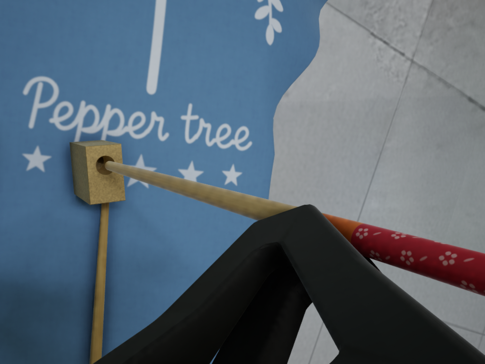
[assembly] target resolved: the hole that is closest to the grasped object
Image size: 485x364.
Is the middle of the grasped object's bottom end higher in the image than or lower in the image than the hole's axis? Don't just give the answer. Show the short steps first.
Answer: Leading end at (109, 165), hole at (105, 165)
Gap along the axis ≈ 13.2 mm
Pushed straight in, it lands at (101, 163)
Its miss has a component of 2.4 px toward the top of the picture
Scale that way ≈ 2.1 px/mm
Offset = 2.4 / 2.1 = 1.1 mm
Final answer: Higher
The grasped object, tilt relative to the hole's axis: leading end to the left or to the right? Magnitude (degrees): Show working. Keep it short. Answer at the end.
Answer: Leading end at (109, 165)
50 mm back along its center line: (148, 176)
If it were straight, that would be at (143, 177)
The difference has a component of 5.0 px to the right
At about 2.63 px/mm, that's 5.0 / 2.63 = 1.9 mm
Its rear end leans asin(1.9 / 50) = 2° that way, so its leading end points to the left
Final answer: 2 degrees left
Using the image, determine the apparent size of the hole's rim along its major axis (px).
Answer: 20
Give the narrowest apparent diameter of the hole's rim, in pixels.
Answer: 19
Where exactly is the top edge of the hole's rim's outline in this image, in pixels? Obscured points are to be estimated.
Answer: (105, 155)
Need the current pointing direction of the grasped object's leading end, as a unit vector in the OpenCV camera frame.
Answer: [-0.51, -0.11, 0.85]
